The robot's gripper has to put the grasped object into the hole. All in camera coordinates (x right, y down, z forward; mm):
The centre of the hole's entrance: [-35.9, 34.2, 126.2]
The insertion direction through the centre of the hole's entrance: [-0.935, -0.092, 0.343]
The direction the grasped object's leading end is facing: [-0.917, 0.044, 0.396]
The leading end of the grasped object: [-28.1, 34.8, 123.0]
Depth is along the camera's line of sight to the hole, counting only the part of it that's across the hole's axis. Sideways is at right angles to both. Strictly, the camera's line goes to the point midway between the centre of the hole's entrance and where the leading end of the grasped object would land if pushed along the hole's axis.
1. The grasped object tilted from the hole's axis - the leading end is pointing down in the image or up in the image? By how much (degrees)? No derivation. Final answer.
down, 6 deg
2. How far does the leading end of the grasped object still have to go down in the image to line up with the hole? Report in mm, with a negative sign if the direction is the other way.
+0.1
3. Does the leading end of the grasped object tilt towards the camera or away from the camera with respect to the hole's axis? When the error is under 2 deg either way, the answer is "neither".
away
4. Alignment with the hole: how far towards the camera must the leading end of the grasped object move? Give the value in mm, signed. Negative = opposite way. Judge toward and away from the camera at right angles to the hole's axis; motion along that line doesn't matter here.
-0.4
